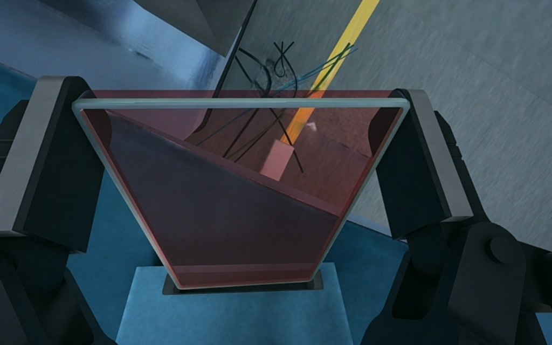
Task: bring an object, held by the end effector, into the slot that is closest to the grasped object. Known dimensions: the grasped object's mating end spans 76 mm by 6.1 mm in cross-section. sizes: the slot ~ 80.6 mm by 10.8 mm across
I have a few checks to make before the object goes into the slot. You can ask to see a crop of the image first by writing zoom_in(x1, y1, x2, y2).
zoom_in(80, 15, 410, 345)
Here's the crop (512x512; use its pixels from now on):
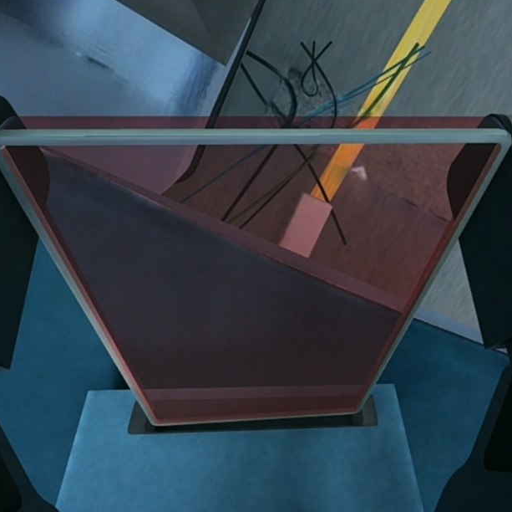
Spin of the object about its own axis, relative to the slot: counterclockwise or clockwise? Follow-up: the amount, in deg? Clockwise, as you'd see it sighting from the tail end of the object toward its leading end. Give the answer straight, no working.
1.2 degrees counterclockwise
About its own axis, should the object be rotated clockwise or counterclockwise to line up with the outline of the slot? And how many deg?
1.2 degrees clockwise
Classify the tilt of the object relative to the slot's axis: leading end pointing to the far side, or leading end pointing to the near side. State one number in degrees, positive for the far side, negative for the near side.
3.2
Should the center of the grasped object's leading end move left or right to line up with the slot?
left
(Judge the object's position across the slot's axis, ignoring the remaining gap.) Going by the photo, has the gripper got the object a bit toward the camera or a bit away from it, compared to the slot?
A bit toward the camera, 0.7 mm.
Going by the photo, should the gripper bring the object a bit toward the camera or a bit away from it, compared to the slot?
A bit away from the camera, 0.7 mm.
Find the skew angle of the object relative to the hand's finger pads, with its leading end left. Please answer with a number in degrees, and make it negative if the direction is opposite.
-0.9
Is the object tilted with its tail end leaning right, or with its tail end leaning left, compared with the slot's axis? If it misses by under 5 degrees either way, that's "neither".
neither
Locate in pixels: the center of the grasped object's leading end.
(259,412)
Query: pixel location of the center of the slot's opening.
(257,413)
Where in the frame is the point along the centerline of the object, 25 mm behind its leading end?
(259,385)
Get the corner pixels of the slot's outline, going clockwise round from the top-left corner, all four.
(148,402), (359,396), (364,424), (143,432)
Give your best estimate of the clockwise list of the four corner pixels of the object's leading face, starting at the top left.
(157,410), (355,398), (358,414), (154,427)
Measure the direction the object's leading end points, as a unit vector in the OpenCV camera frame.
[-0.09, 0.66, 0.75]
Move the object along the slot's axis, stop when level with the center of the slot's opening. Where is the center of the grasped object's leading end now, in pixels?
(259,415)
